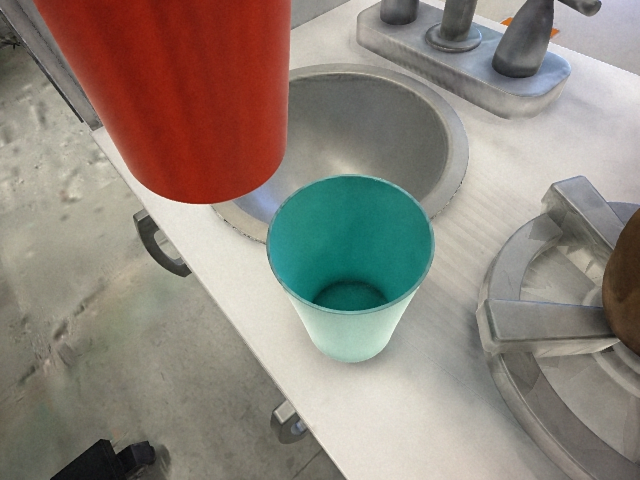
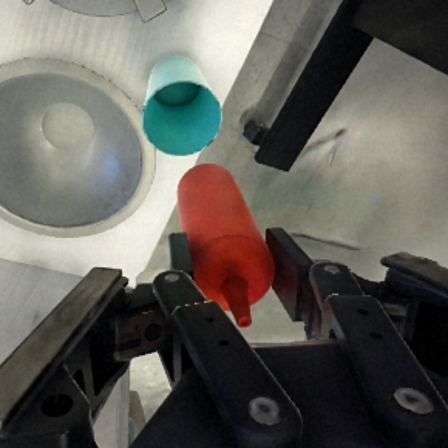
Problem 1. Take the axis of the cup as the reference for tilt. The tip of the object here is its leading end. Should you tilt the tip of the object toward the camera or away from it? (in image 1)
toward
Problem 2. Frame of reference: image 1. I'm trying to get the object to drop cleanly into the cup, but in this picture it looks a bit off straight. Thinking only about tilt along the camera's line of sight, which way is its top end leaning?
Toward the camera
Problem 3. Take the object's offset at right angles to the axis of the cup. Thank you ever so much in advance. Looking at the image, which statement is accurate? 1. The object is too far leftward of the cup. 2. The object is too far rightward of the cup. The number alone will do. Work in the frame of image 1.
1
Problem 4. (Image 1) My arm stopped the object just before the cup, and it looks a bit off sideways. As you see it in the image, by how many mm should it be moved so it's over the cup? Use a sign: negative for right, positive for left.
-29 mm
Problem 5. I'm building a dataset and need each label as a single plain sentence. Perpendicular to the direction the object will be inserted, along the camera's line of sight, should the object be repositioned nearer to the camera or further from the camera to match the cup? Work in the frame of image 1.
It should be repositioned nearer to the camera.
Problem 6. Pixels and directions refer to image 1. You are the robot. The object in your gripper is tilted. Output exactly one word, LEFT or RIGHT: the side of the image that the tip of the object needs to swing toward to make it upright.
RIGHT
